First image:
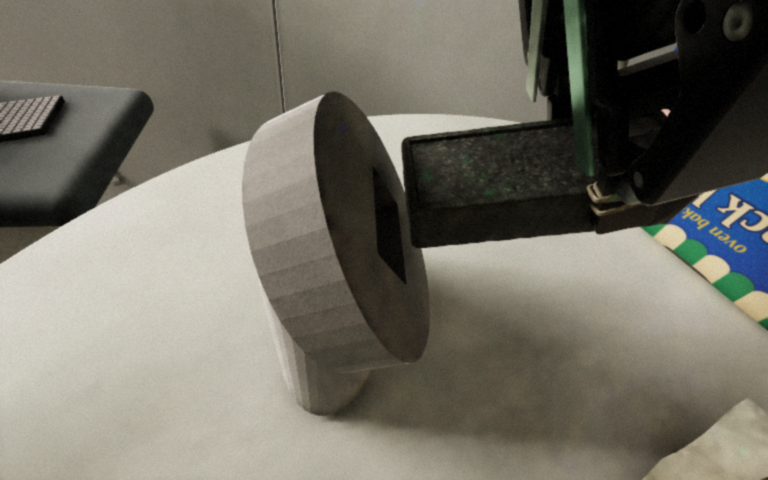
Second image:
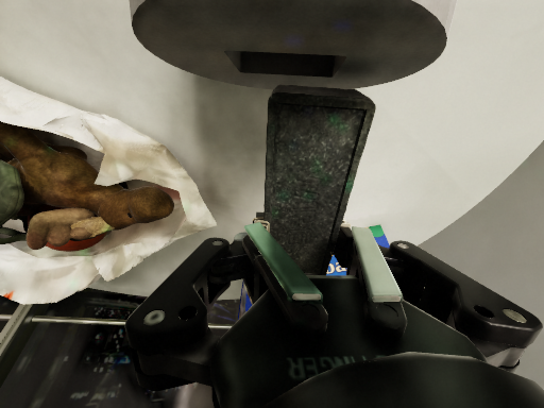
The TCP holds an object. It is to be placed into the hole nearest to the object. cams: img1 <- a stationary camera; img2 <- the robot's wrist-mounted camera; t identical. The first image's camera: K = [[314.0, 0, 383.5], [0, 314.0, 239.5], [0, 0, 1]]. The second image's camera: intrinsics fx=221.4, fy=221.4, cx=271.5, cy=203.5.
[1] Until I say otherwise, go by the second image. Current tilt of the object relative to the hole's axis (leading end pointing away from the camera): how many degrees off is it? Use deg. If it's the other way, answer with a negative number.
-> -17.6

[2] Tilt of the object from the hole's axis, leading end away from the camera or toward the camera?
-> Toward

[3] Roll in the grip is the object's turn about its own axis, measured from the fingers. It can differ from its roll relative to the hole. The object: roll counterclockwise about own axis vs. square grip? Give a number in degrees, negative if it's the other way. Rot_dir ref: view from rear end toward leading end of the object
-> +8.0

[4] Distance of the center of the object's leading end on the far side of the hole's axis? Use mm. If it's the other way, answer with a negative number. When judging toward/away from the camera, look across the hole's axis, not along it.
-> +3.0

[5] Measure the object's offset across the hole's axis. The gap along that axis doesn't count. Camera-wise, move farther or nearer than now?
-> Nearer
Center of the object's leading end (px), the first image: [405, 193]
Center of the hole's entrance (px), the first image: [389, 224]
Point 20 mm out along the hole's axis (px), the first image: [429, 212]
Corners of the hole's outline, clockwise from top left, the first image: [372, 163], [397, 204], [406, 286], [377, 254]
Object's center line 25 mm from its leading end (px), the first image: [455, 188]
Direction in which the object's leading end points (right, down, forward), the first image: [-0.99, 0.10, 0.06]
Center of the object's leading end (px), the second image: [320, 90]
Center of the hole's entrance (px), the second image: [285, 65]
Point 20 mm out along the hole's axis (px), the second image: [282, 111]
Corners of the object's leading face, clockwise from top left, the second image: [276, 83], [359, 88], [376, 99], [271, 91]
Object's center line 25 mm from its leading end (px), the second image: [312, 140]
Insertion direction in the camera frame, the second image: [0.06, -0.95, -0.30]
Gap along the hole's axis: 9.2 mm
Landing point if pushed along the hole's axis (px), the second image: [322, 69]
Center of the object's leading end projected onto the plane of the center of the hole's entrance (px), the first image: [388, 199]
